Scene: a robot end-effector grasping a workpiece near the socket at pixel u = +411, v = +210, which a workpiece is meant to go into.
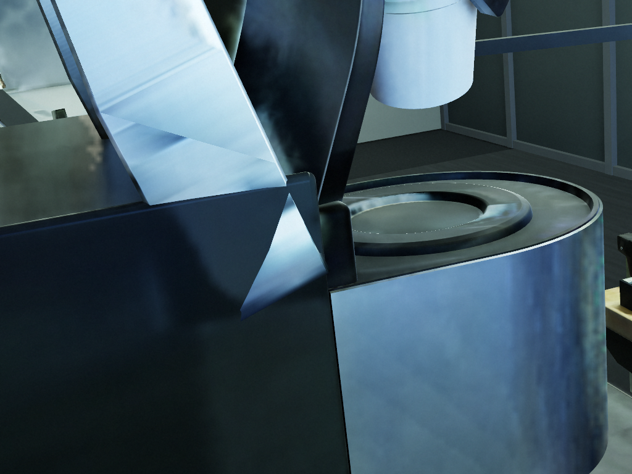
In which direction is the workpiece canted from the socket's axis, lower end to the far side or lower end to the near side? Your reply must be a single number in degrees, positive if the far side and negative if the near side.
21

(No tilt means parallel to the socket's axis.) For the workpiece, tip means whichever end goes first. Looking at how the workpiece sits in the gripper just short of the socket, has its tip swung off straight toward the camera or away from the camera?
Its tip has swung 21° away from the camera.

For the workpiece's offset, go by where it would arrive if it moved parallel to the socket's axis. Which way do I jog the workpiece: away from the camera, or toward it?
toward

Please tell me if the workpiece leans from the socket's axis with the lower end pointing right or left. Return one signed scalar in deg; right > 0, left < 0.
0

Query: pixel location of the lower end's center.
(420, 84)

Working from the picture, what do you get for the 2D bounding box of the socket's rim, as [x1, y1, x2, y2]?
[337, 190, 487, 232]

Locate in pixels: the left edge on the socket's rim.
(337, 216)

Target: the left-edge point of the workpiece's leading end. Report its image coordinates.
(369, 89)

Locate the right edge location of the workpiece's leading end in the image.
(473, 79)

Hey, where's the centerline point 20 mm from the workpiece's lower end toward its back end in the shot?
(416, 32)

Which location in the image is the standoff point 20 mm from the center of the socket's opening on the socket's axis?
(407, 156)

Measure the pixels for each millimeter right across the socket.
2.8

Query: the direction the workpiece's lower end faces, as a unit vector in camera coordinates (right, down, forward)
[0.14, 0.78, 0.61]

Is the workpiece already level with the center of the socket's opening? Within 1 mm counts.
No

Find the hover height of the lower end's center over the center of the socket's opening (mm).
44.1

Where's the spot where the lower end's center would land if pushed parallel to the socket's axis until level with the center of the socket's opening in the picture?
(429, 203)

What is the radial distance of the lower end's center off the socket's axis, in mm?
9.9
